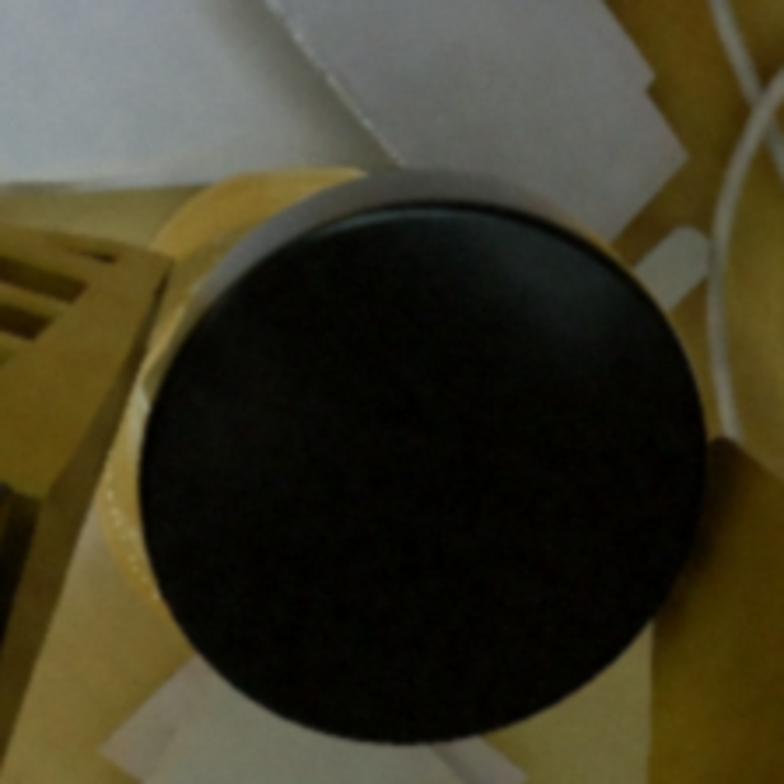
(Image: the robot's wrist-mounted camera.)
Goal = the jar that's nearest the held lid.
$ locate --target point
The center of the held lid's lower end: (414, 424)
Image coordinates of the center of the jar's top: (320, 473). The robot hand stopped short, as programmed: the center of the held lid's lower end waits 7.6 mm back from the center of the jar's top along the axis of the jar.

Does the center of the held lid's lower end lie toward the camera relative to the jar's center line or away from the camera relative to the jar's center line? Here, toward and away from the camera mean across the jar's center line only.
toward
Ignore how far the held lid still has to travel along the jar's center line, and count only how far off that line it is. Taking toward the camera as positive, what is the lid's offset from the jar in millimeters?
5.6 mm
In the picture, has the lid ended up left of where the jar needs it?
No
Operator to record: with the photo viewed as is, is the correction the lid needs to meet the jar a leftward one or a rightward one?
Leftward
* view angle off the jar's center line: 23°
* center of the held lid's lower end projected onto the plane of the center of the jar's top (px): (405, 397)
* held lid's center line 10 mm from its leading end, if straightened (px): (429, 465)
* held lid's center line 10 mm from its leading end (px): (426, 470)
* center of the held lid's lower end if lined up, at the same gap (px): (324, 505)
